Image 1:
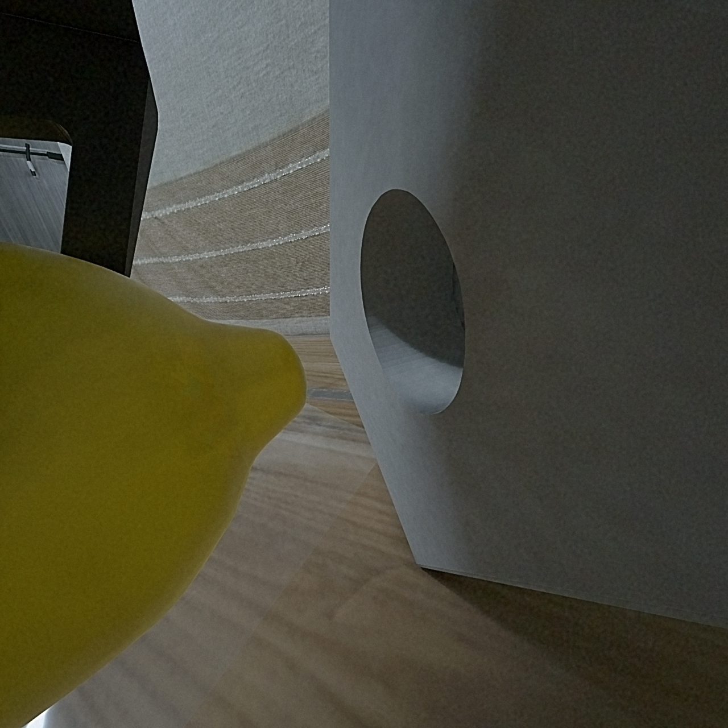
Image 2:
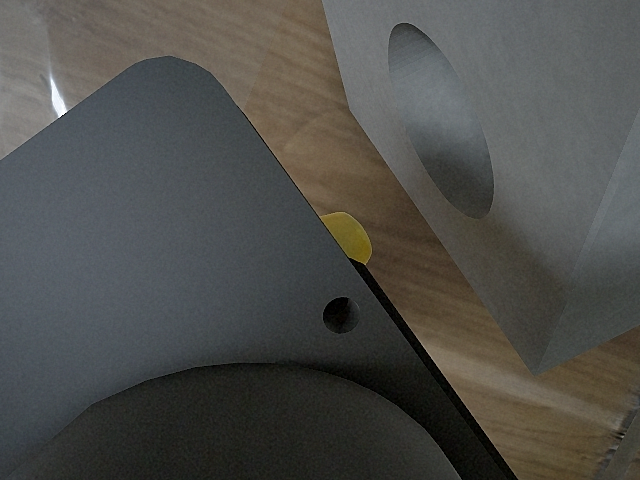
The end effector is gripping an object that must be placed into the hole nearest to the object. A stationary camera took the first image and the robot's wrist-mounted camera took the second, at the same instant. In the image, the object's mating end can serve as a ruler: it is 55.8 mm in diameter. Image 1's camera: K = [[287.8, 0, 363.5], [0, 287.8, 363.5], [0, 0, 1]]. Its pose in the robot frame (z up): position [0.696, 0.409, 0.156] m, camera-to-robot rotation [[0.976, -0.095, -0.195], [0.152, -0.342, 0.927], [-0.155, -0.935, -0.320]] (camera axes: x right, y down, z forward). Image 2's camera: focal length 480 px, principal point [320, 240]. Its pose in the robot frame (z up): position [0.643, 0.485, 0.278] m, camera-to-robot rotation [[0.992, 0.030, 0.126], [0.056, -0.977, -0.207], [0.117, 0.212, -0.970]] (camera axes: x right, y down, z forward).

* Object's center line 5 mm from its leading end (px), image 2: [349, 237]
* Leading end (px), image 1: [301, 367]
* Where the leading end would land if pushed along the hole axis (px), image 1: [435, 333]
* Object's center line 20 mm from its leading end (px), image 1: [187, 406]
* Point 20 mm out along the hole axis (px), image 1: [328, 327]

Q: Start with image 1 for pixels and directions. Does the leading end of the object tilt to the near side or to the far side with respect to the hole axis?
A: Far side

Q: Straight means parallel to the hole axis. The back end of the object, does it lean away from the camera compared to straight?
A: No
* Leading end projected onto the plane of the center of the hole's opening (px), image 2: [453, 184]
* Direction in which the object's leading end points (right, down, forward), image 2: [0.81, -0.58, -0.06]

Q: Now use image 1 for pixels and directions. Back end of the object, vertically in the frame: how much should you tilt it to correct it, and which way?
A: 4.1°, up

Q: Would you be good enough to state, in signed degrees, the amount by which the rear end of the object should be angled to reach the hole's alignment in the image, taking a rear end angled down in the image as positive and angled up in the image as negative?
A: -4.1°
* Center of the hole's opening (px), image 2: [435, 126]
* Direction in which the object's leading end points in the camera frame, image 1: [0.85, -0.32, 0.42]
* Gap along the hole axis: 30.2 mm

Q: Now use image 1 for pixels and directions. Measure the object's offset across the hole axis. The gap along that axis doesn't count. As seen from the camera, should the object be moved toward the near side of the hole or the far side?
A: far

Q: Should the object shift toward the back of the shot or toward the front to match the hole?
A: Toward the back
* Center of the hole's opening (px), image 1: [397, 312]
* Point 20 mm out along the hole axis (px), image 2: [371, 157]
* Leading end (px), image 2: [363, 228]
